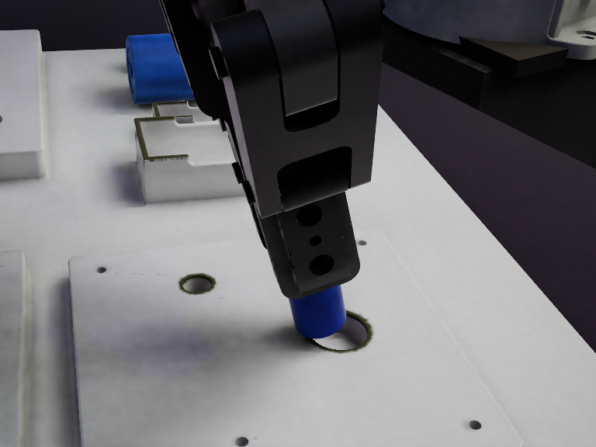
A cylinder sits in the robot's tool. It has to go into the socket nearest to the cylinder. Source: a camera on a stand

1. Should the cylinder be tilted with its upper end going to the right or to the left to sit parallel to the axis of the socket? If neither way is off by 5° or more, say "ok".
right
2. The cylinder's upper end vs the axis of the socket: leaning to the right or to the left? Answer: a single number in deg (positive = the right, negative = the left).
-12
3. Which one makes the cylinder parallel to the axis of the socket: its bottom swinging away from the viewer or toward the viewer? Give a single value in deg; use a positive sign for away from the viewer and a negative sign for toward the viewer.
-8
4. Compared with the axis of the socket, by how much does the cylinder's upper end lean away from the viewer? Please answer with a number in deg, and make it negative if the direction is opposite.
-8
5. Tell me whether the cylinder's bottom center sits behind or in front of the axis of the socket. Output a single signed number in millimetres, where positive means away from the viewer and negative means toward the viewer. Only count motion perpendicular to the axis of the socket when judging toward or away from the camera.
-2.4
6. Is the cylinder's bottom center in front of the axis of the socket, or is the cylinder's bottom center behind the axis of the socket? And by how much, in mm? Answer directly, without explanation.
2.4 mm in front
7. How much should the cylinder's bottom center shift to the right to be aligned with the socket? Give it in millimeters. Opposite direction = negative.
5.4
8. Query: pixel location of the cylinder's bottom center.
(320,320)
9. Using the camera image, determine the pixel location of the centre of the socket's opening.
(338,330)
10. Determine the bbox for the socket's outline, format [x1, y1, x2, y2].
[308, 312, 367, 349]
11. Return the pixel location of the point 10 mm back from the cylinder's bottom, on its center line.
(315,296)
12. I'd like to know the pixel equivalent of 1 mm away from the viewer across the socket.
2.1
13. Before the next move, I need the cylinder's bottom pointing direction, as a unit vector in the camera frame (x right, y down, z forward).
[0.17, 0.77, 0.61]
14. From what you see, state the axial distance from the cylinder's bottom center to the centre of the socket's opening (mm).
4.7
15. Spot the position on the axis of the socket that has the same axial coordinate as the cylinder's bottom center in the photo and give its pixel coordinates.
(339,317)
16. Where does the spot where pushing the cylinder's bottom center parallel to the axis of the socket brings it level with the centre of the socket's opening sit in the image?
(319,333)
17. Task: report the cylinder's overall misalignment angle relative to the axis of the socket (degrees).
15
